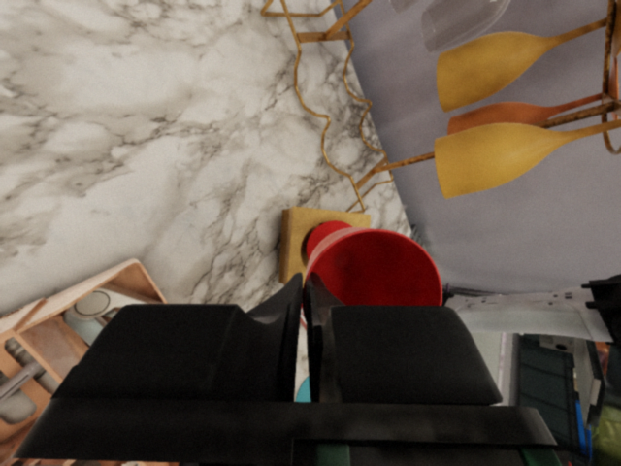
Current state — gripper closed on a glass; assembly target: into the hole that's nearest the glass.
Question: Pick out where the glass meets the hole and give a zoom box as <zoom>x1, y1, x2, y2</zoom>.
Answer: <zoom>270, 110, 510, 350</zoom>
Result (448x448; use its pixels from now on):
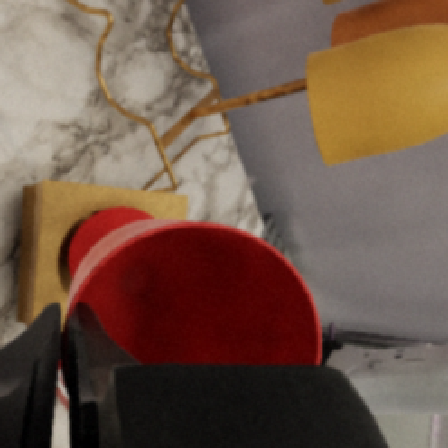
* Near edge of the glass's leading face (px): (70, 244)
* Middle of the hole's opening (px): (110, 263)
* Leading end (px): (120, 259)
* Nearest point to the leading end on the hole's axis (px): (115, 264)
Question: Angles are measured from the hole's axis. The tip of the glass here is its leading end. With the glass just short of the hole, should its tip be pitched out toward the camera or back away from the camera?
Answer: Out toward the camera
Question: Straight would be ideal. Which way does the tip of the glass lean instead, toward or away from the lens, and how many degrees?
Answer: Away from the lens, 10°
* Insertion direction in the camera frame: [-0.23, -0.01, 0.97]
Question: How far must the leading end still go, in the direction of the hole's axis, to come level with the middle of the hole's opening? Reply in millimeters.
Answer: Unclear from this far: probably 3 to 35 mm. A closer look would help.
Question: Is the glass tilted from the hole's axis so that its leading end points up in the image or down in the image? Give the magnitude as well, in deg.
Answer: 9 degrees up
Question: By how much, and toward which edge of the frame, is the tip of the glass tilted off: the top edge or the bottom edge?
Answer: 9° toward the top edge
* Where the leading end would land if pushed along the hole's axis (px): (115, 257)
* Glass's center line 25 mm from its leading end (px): (126, 265)
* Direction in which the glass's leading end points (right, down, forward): [-0.03, -0.11, 0.99]
